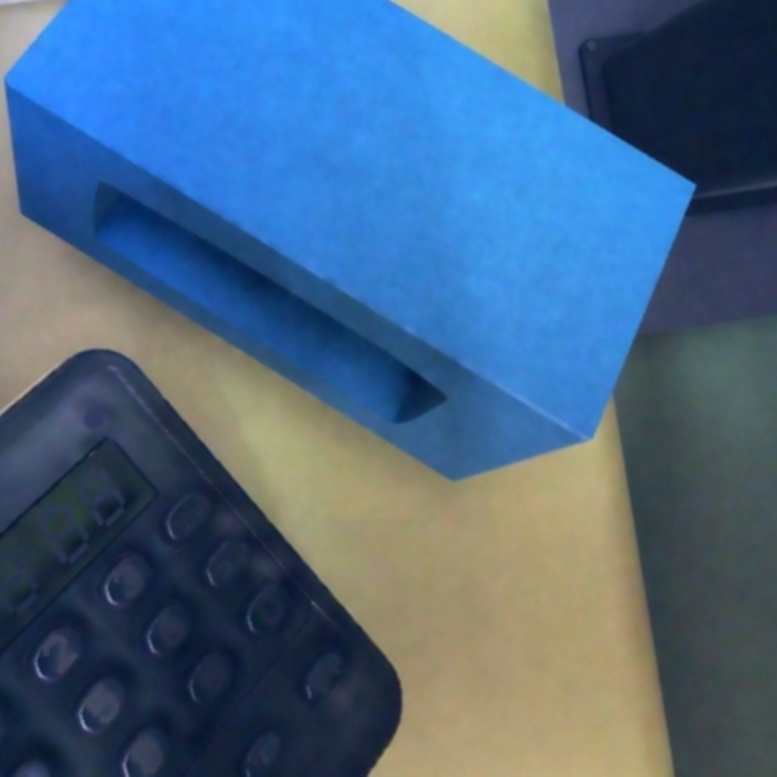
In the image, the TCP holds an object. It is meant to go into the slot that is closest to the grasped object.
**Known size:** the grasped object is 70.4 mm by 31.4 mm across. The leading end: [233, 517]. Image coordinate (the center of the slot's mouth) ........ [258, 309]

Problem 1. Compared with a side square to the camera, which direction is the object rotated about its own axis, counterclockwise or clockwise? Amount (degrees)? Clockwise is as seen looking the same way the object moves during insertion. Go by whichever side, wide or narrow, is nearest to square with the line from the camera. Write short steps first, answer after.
Across its leading end, its midline runs from [97, 358] to [369, 676]
Square to the camera, that would run from [88, 371] to [390, 675]
So it's rolled about 13° clockwise
Final answer: 13° clockwise

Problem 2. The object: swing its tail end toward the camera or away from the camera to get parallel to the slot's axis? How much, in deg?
10° away

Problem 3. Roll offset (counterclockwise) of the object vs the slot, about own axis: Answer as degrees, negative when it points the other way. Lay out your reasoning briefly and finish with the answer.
Across its leading end, its midline runs from [97, 358] to [369, 676]
Matched to the slot, that would run from [89, 368] to [386, 676]
So it's rolled about 11° clockwise
Final answer: -11

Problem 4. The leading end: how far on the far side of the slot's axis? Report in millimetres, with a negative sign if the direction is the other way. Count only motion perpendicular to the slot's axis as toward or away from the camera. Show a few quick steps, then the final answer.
Leading end at [233, 517], slot at [258, 309]
Gap along the axis ≈ 36.8 mm
Pushed straight in, it lands at [345, 319]
Its miss has a component of 35.6 px toward the camera
Scale that way ≈ 1.92 px/mm
Offset = 35.6 / 1.92 = 18.5 mm
Final answer: -18.5

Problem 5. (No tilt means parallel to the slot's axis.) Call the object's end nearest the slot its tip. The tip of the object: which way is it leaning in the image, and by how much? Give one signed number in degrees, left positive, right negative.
-13°
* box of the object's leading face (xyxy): [87, 348, 404, 677]
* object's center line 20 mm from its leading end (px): [139, 620]
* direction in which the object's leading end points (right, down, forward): [0.64, -0.55, 0.54]
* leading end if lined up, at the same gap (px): [151, 485]
